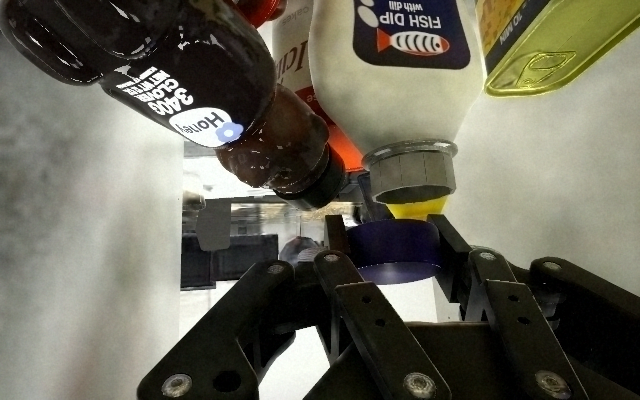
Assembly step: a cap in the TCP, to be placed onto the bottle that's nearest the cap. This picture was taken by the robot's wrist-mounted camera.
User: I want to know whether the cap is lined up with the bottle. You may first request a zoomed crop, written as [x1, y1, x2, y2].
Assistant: [220, 80, 500, 360]
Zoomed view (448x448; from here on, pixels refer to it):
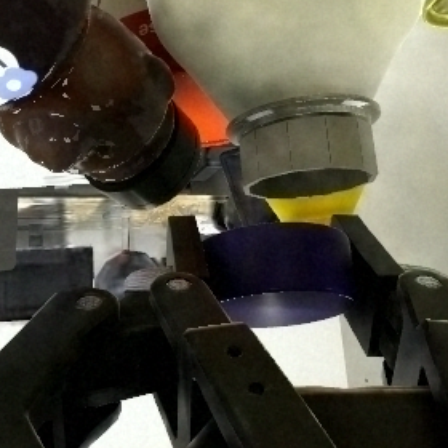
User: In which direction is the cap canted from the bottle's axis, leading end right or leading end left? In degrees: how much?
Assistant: 0°
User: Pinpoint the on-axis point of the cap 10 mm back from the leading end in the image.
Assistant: [272, 285]
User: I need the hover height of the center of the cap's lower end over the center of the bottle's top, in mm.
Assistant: 16.1
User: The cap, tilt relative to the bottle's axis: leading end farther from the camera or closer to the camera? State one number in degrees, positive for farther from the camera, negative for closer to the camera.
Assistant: 12
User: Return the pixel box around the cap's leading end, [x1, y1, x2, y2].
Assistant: [192, 219, 348, 271]
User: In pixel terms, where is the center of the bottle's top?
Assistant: [308, 184]
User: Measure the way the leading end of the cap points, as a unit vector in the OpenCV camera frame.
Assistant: [-0.02, -0.91, 0.42]
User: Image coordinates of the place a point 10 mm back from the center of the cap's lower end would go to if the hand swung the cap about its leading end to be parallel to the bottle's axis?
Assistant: [272, 286]
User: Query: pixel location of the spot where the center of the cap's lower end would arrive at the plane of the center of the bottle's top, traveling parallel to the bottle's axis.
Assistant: [262, 189]
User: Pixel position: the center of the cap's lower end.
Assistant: [268, 248]
